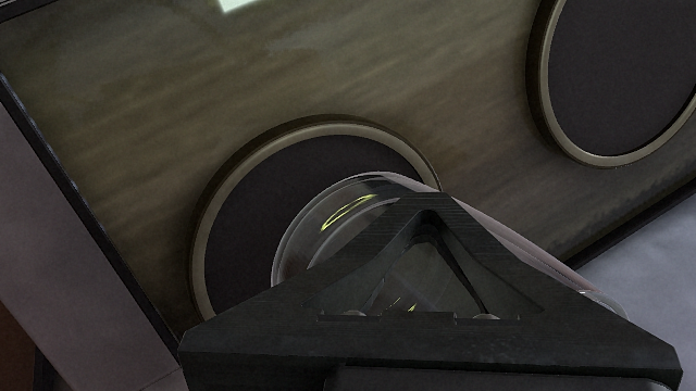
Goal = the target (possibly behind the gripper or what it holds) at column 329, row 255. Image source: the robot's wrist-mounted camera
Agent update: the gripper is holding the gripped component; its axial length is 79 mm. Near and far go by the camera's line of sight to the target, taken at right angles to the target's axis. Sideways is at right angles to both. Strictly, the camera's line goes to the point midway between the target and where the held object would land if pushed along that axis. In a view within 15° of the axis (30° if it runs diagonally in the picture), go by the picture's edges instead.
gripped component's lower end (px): (356, 256)
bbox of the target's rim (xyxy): [203, 134, 437, 362]
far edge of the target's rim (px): (394, 323)
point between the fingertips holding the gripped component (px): (427, 315)
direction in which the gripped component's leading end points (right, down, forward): [-0.48, -0.42, 0.77]
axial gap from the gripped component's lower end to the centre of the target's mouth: 6 mm
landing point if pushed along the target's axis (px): (349, 248)
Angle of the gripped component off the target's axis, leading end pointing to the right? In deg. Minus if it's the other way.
-1
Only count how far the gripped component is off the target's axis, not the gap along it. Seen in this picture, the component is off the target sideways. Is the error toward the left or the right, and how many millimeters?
Toward the right, 6 mm
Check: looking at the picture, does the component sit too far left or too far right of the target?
Too far right
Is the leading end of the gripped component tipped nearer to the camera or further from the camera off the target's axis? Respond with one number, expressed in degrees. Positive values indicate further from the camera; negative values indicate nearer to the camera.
-8
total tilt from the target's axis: 8 degrees
